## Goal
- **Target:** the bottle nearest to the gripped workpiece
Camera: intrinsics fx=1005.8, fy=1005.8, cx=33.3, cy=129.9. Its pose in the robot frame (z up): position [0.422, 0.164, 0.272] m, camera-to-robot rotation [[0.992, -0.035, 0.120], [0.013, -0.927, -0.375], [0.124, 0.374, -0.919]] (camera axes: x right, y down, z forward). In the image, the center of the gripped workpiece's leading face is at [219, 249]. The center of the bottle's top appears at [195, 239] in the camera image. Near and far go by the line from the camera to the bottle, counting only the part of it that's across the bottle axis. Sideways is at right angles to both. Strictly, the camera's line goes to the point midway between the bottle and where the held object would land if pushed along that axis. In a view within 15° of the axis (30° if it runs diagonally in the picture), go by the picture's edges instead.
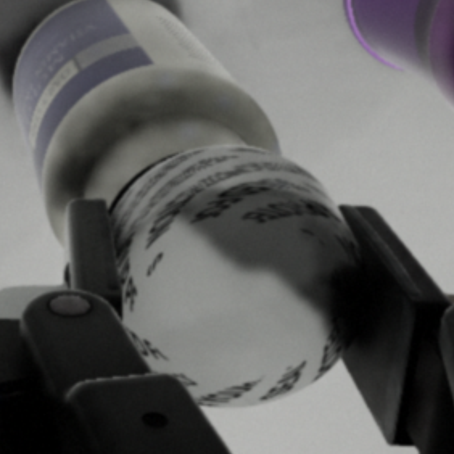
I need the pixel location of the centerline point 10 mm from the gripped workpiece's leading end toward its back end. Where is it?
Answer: [229, 282]
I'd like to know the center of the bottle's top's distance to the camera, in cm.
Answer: 17.5 cm
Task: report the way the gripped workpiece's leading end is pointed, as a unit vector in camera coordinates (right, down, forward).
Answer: [0.01, -0.40, 0.92]
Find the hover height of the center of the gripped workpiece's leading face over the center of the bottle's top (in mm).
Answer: 6 mm
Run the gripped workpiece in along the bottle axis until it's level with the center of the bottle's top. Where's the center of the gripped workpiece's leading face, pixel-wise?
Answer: [208, 231]
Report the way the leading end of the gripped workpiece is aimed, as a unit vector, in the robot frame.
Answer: [0.14, 0.02, -0.99]
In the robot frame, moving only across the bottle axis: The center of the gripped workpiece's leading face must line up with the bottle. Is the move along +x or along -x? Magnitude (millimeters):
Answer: -x, 2 mm
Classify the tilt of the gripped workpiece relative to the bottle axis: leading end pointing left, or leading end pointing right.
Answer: Right
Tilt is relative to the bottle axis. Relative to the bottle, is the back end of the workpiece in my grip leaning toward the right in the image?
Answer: No
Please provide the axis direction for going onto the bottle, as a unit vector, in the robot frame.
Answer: [0.00, 0.00, -1.00]
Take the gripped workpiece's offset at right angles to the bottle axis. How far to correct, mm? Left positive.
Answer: 3 mm
